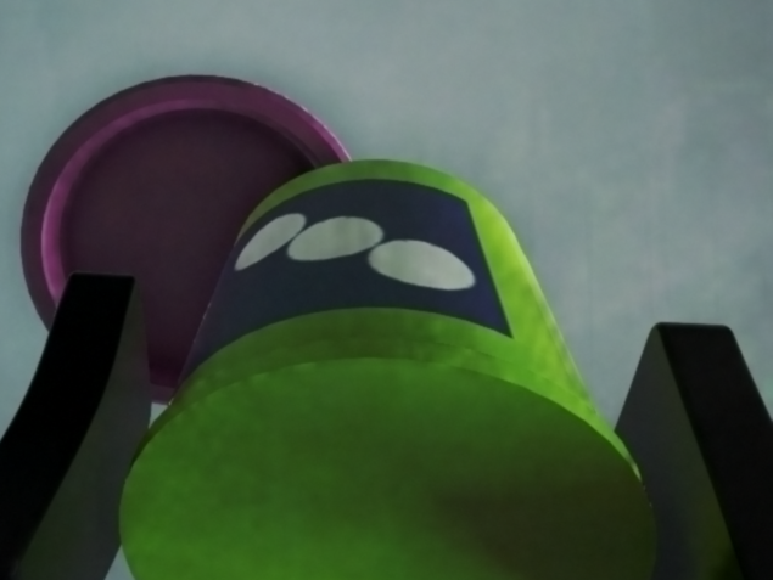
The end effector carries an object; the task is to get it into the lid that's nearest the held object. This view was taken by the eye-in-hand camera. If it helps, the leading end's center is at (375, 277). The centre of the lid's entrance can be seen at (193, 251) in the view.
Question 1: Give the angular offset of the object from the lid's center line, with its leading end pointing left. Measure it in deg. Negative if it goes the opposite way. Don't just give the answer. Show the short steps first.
Leading end at (375, 277)
30 mm back along its center line: (367, 433)
If it were straight, that would be at (372, 344)
The difference has a component of 4.1 px left
At about 9.82 px/mm, that's 4.1 / 9.82 = 0.4 mm
Its back end leans asin(0.4 / 30) = 1° that way, so its leading end points right
Answer: -1
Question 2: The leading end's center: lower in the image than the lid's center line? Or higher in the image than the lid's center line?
lower
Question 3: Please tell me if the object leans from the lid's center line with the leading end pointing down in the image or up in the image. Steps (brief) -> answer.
Leading end at (375, 277)
30 mm back along its center line: (367, 433)
If it were straight, that would be at (372, 344)
The difference has a component of 94.8 px down in the image
At about 9.27 px/mm, that's 94.8 / 9.27 = 10.2 mm
Its back end leans asin(10.2 / 30) = 20° that way, so its leading end points up in the image
Answer: up
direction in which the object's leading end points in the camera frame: [0.09, -0.54, 0.83]
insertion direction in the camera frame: [0.08, -0.23, 0.97]
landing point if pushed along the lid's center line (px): (376, 263)
